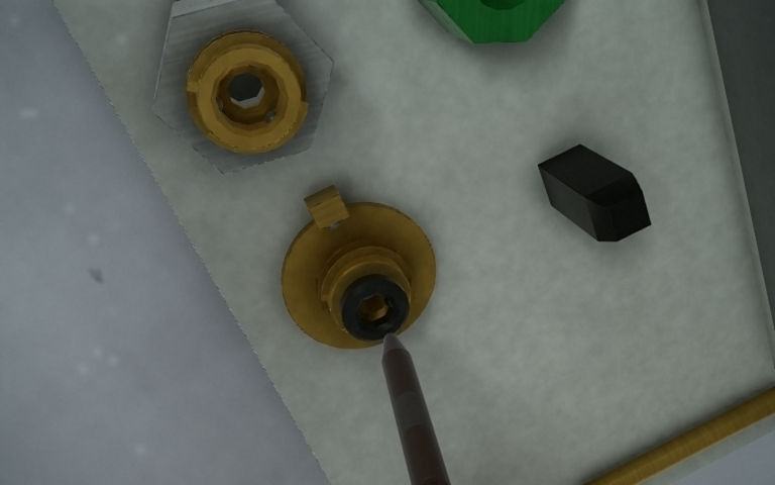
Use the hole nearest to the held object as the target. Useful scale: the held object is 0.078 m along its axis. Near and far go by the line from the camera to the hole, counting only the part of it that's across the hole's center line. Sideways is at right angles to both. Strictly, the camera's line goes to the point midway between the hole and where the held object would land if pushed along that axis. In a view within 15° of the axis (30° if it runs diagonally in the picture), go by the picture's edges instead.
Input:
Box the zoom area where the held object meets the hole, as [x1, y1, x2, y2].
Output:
[280, 260, 460, 440]
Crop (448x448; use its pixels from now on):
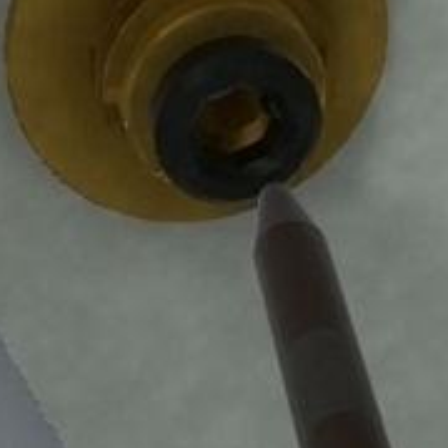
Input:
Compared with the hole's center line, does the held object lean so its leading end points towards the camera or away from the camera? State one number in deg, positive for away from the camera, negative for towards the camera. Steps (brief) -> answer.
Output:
If it were straight, the held object would be seen about 32° from end-on
It's seen about 33° from end-on
Its rear end leans 33 - 32 = 1° away from the camera, so its leading end points towards the camera
So: -1
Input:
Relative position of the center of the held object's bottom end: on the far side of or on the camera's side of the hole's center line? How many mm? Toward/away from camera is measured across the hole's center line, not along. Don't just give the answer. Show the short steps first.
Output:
Leading end at [275, 195], hole at [241, 133]
Gap along the axis ≈ 2.1 mm
Pushed straight in, it lands at [270, 185]
Its miss has a component of 59.8 px away from the camera
Scale that way ≈ 8.28 px/mm
Offset = 59.8 / 8.28 = 7.2 mm
So: far side, 7.2 mm
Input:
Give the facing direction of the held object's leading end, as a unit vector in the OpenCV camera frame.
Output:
[-0.14, -0.42, 0.90]
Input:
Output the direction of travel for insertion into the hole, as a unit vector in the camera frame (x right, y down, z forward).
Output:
[-0.24, -0.36, 0.90]
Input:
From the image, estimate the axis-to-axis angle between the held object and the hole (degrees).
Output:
6 deg
